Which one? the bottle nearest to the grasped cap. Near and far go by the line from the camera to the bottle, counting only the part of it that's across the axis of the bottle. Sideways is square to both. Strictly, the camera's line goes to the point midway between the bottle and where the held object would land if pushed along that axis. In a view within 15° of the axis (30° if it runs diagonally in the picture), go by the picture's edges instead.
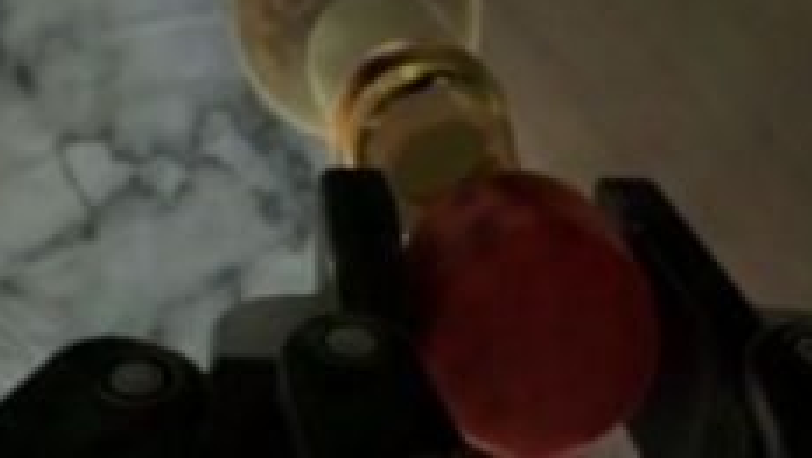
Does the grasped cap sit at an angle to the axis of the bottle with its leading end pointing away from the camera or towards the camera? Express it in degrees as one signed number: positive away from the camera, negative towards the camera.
-1

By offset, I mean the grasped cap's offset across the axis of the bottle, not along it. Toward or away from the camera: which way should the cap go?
Away from the camera

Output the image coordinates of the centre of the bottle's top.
(452, 180)

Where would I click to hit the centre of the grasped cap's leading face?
(509, 280)

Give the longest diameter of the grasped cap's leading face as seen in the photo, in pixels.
227 px

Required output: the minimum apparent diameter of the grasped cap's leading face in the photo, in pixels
213 px

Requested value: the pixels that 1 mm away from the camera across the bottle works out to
7.3

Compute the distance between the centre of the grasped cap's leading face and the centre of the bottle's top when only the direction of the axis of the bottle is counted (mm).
32.9 mm

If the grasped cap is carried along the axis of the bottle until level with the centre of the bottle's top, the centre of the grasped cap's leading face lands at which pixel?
(445, 169)

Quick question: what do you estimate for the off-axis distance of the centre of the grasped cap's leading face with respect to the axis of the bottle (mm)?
1.8 mm
